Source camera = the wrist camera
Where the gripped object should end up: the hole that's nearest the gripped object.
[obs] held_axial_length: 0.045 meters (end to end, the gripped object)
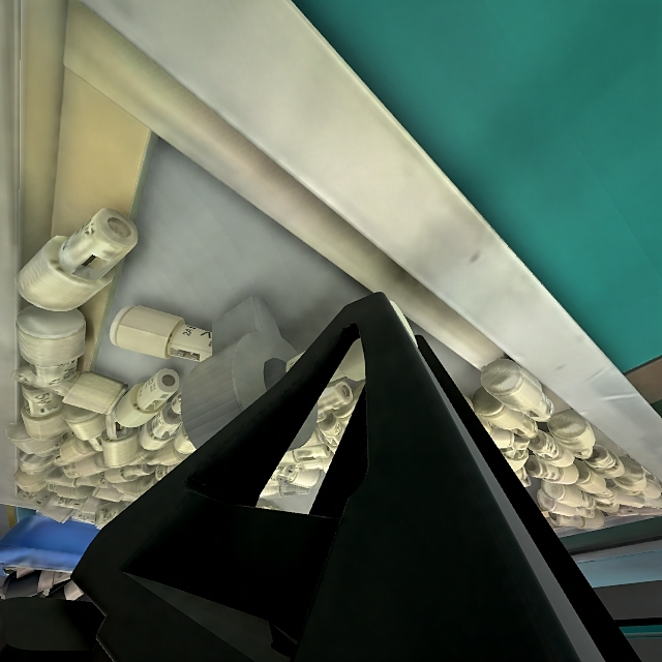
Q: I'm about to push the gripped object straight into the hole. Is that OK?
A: No. Tilt the gripped object's tail end 3 degrees away from the camera, pivoting on its leading end. Then slide it straight in.
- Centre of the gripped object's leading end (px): (296, 378)
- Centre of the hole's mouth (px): (282, 384)
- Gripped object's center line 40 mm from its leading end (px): (391, 332)
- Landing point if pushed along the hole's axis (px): (283, 384)
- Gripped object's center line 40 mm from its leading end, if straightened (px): (392, 331)
